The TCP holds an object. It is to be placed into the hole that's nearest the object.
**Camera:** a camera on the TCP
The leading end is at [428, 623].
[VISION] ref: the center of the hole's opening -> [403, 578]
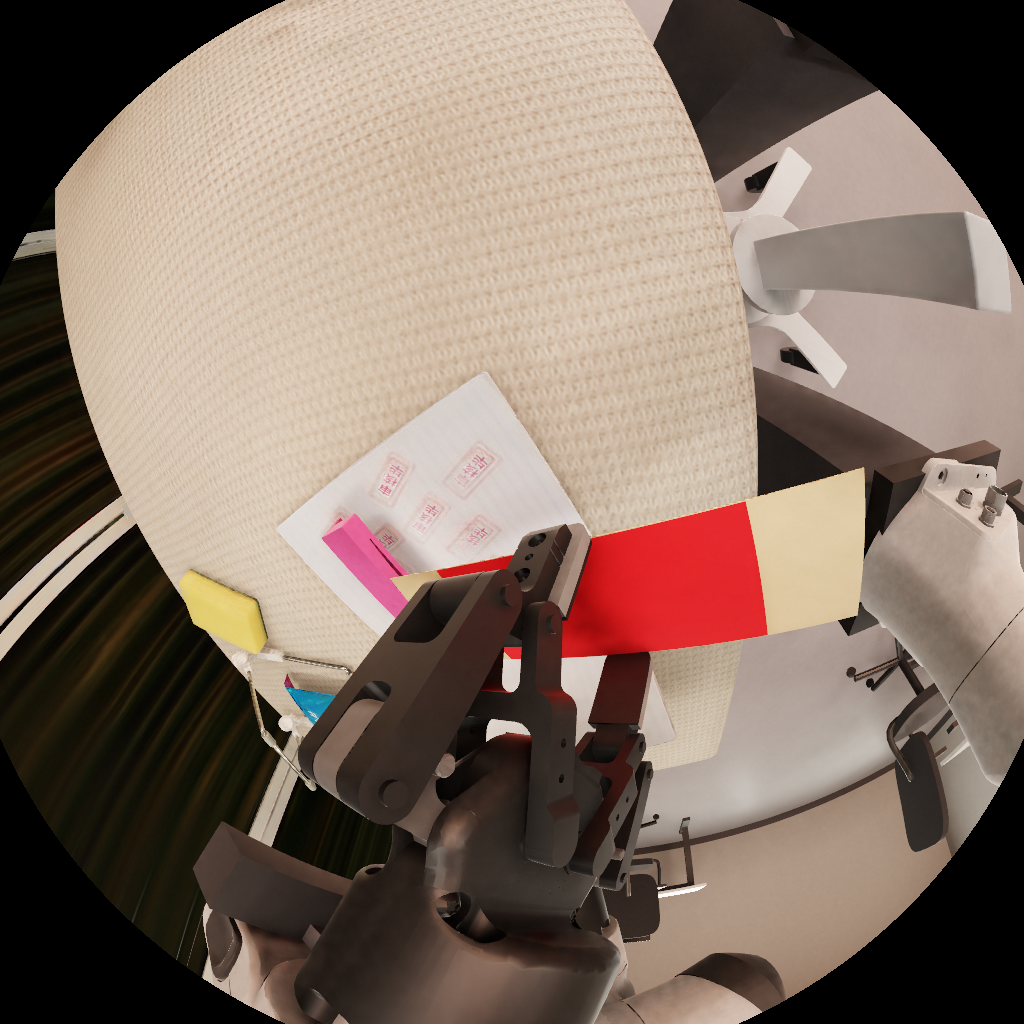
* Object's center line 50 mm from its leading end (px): [498, 618]
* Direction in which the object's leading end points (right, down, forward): [-0.80, 0.23, 0.55]
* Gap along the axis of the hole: 38 mm
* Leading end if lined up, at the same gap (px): [438, 571]
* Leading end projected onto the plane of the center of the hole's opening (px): [394, 624]
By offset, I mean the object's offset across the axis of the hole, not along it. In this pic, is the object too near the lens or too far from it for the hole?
Too near
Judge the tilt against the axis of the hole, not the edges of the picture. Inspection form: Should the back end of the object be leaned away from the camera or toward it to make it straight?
The back end should be leaned 6° toward the camera.
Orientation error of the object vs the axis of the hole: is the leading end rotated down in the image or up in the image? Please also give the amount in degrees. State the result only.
Up, 1°
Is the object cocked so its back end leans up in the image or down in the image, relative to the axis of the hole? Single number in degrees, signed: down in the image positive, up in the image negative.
+1
